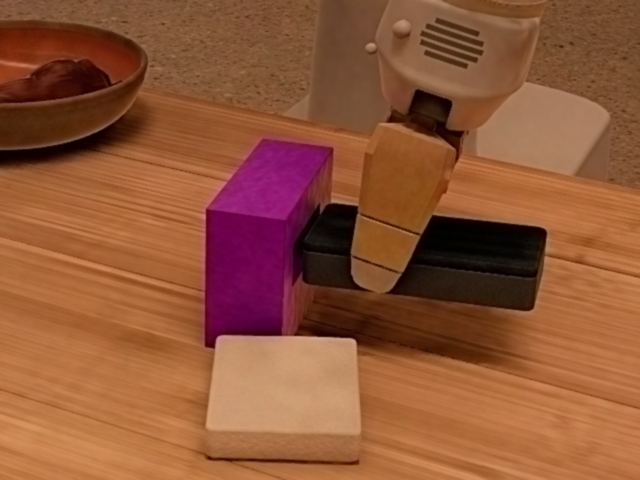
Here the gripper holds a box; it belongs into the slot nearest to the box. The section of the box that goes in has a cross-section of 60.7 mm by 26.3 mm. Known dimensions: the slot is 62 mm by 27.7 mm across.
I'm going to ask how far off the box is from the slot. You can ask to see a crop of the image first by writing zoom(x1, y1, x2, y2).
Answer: zoom(260, 30, 640, 410)
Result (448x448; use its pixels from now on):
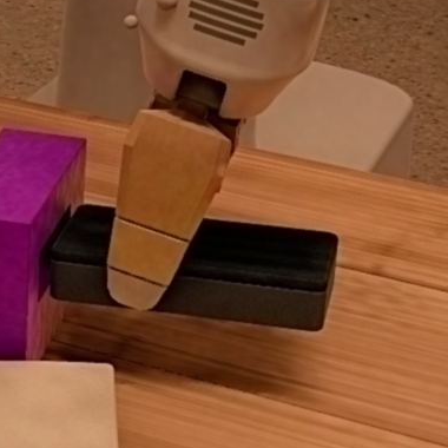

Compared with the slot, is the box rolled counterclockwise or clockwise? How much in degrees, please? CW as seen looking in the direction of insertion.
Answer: Clockwise, 1 degree

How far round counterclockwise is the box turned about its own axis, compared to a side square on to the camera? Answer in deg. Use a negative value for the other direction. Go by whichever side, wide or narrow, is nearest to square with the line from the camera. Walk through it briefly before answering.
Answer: Across its leading end, its midline runs from (62, 273) to (63, 225)
Square to the camera, that would run from (59, 275) to (66, 223)
So it's rolled about 24° counterclockwise
Answer: 24

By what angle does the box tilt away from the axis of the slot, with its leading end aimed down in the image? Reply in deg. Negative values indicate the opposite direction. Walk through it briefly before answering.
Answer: Leading end at (63, 249)
50 mm back along its center line: (163, 262)
If it were straight, that would be at (163, 264)
The difference has a component of 2.0 px up in the image
At about 2.07 px/mm, that's 2.0 / 2.07 = 1.0 mm
Its back end leans asin(1.0 / 50) = 1° that way, so its leading end points down in the image
Answer: 1

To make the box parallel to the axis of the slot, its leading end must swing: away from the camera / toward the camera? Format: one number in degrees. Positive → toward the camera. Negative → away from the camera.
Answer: 0
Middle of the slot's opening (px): (54, 252)
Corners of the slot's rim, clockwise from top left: (71, 202), (68, 251), (37, 304), (39, 252)
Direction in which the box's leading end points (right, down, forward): [-0.97, -0.12, 0.20]

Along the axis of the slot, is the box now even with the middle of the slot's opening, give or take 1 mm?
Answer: No
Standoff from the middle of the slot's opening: 4.6 mm
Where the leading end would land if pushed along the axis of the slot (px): (53, 248)
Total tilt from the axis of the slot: 1 degree
